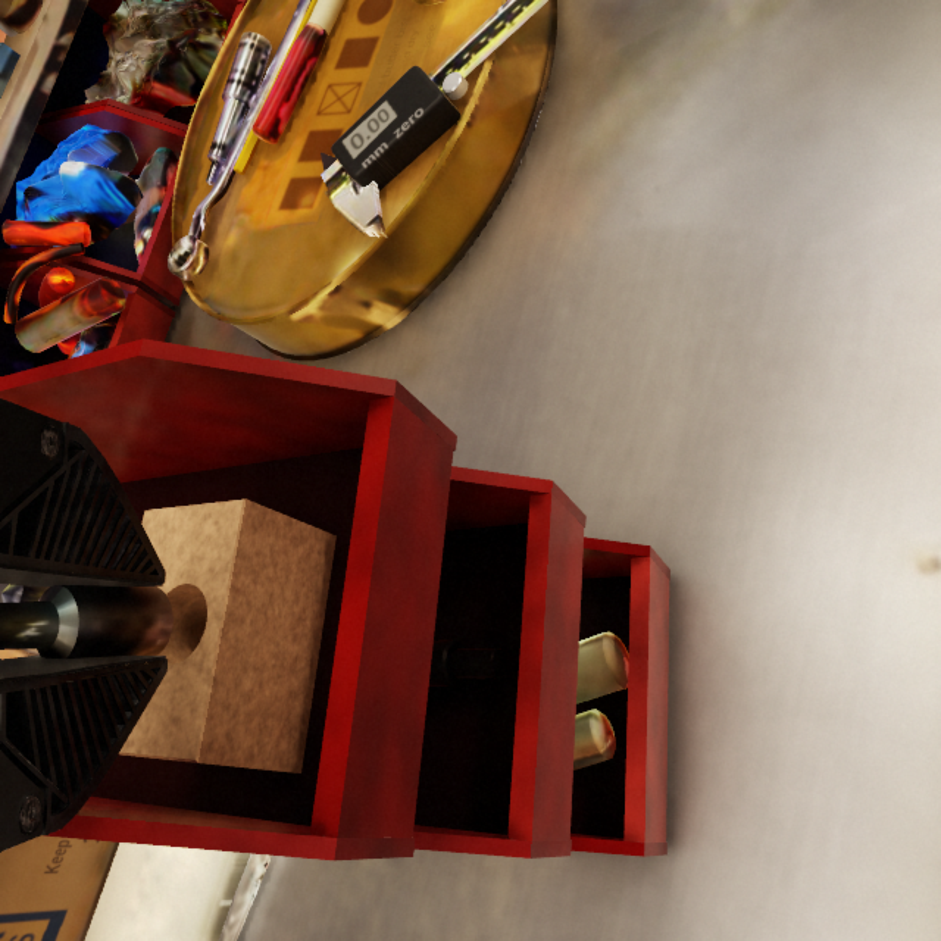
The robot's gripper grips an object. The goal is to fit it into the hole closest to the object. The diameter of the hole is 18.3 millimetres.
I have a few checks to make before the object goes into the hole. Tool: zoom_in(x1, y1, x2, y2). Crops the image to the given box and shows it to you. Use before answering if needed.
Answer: zoom_in(0, 320, 420, 740)
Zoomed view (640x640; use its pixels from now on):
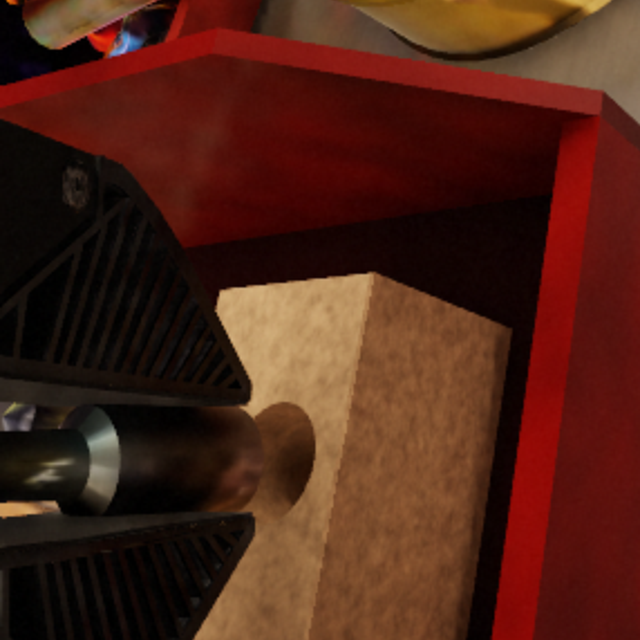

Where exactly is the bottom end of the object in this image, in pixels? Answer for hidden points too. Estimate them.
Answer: [227, 459]

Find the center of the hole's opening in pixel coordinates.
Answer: [271, 463]

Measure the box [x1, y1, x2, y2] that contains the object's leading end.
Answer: [194, 405, 263, 514]

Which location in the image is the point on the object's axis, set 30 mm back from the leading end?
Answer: [21, 466]

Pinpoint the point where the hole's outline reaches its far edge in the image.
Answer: [233, 453]

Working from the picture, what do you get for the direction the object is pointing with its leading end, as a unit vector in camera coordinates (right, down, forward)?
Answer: [0.56, 0.10, 0.82]

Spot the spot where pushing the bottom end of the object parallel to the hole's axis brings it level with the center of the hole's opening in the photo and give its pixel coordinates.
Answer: [295, 476]

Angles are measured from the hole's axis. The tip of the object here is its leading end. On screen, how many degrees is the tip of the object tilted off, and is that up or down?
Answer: 13°, up

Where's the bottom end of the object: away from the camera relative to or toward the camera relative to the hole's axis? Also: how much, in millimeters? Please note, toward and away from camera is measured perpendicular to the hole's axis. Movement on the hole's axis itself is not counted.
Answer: Toward, 6 mm

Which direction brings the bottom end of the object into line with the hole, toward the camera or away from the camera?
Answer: Away

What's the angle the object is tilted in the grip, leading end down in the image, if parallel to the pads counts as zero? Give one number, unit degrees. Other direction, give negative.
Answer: -1
